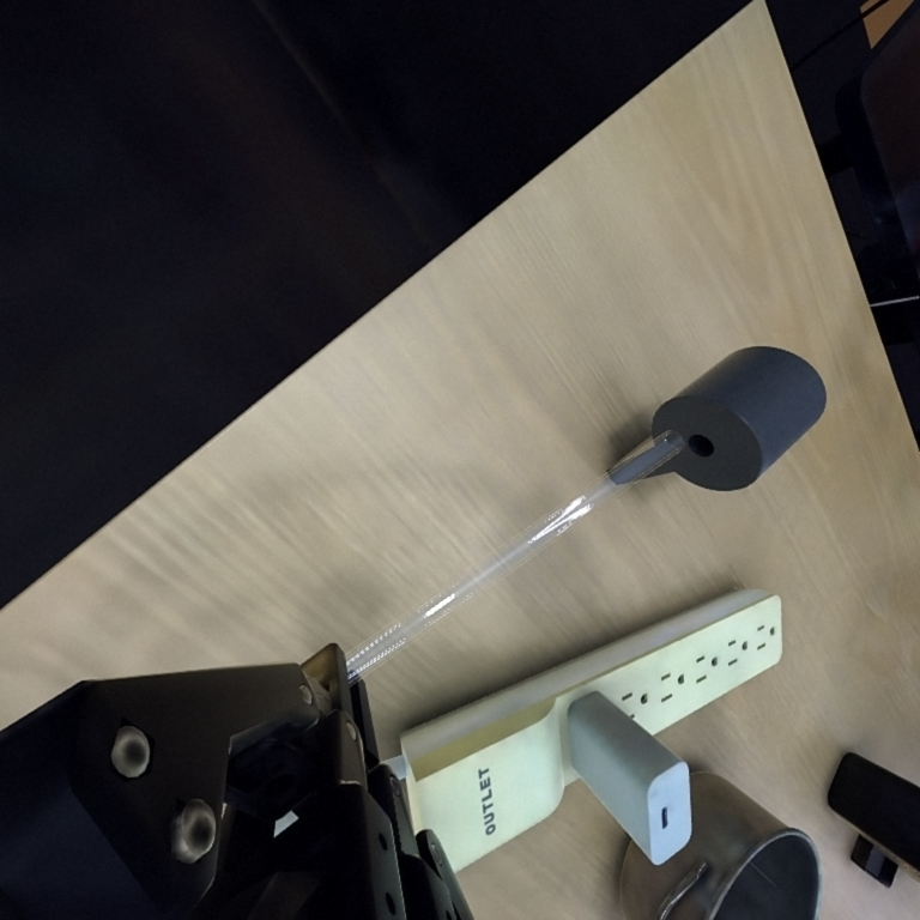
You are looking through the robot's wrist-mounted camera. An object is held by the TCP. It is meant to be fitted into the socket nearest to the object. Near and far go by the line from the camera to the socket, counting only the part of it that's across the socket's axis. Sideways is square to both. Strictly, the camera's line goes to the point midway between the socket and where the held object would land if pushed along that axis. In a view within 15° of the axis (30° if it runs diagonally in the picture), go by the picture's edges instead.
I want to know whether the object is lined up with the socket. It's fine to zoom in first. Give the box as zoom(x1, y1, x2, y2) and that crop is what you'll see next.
zoom(590, 360, 730, 500)
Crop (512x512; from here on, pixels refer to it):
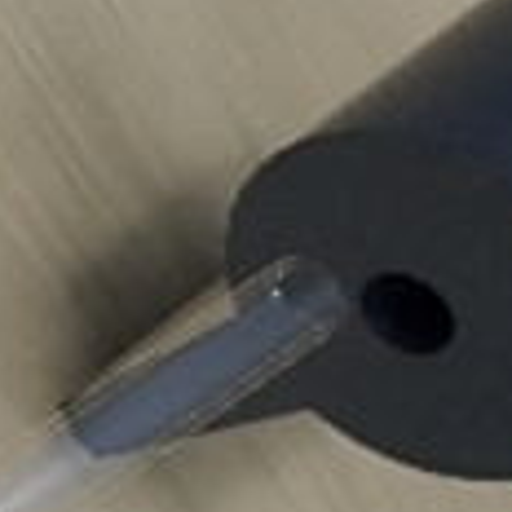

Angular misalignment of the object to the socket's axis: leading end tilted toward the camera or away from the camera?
toward
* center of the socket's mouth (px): (405, 314)
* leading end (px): (309, 292)
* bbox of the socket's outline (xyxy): [359, 272, 455, 354]
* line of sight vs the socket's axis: 45.6°
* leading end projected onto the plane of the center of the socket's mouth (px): (366, 247)
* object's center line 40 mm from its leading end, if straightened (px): (65, 490)
